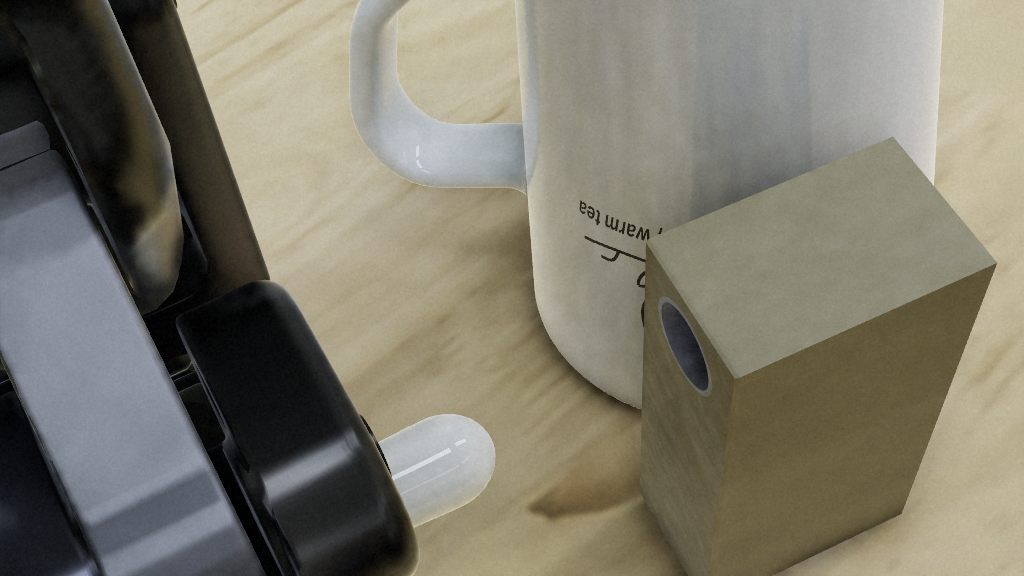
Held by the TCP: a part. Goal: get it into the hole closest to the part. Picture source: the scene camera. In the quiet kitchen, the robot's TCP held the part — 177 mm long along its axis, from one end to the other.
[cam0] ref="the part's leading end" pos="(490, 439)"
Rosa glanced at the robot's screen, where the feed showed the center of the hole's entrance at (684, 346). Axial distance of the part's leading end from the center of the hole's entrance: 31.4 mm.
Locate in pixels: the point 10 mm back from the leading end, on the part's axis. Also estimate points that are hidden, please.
(428, 469)
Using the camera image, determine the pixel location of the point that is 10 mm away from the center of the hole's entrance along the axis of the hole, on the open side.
(623, 373)
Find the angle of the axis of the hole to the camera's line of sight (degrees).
73.7 degrees
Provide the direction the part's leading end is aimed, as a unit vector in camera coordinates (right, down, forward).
[0.89, -0.39, 0.26]
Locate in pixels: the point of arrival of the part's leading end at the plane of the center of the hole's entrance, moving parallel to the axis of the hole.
(684, 355)
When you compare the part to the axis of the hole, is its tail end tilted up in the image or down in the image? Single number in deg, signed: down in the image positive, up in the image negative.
1.2
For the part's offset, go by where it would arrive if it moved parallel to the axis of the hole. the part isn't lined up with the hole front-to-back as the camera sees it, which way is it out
back, away from the camera
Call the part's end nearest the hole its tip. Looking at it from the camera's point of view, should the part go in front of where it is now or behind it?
front
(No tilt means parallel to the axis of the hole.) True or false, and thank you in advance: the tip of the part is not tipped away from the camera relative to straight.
False
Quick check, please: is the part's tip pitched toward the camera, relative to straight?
No
